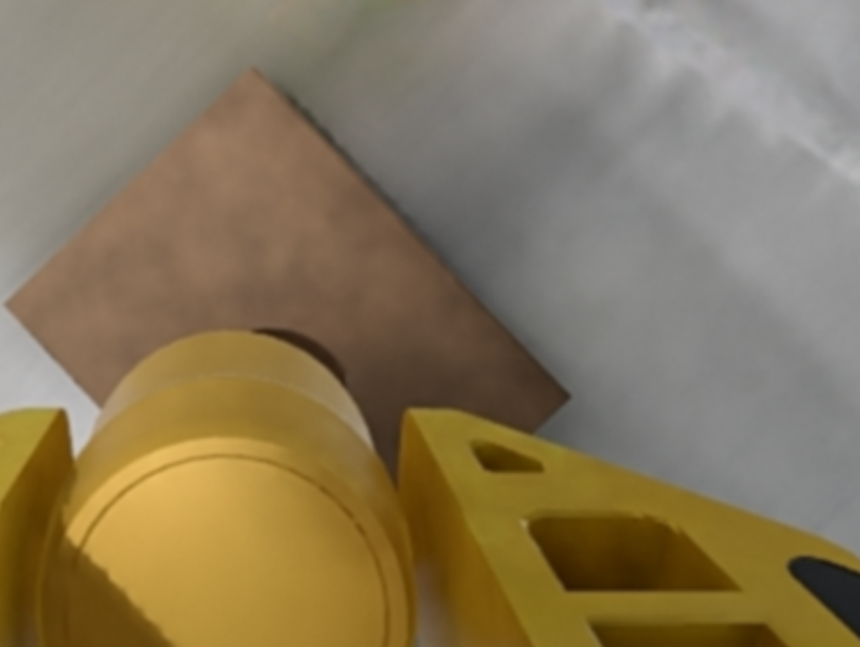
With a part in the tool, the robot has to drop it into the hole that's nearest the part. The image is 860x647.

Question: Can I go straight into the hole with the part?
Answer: No. Move the part 6.1 mm right and 18.5 mm down in the image. Then slide it straight in.
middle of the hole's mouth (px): [271, 411]
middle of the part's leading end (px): [230, 472]
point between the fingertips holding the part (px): [230, 446]
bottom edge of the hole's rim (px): [271, 496]
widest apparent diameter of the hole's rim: 168 px
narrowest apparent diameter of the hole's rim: 165 px
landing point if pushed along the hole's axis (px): [244, 328]
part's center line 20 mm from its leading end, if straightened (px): [223, 541]
